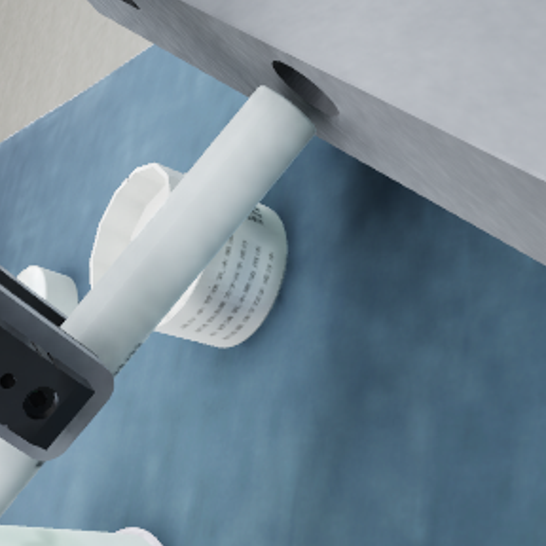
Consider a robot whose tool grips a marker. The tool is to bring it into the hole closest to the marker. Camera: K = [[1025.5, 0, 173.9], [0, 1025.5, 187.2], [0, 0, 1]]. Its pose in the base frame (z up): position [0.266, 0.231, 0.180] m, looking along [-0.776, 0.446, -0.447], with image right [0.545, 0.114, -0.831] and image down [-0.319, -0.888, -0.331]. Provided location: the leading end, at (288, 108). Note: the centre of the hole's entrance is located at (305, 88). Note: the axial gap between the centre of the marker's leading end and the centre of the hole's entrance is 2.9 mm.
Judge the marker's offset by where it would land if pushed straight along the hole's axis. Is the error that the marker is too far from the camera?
Yes
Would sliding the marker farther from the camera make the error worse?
Yes
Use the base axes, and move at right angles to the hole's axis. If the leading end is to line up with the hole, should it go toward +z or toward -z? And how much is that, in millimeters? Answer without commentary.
5 mm +z
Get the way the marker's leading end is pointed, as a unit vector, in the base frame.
[0.56, 0.78, -0.29]
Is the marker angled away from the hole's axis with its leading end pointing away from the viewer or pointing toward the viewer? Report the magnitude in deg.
1° toward
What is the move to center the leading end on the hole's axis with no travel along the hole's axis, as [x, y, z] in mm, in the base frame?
[8.6, -4.1, 4.9]
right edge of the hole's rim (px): (338, 115)
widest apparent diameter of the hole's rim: 86 px
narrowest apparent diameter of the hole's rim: 19 px
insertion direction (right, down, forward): [0.64, -0.77, 0.06]
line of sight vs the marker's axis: 80°
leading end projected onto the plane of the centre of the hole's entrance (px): (297, 97)
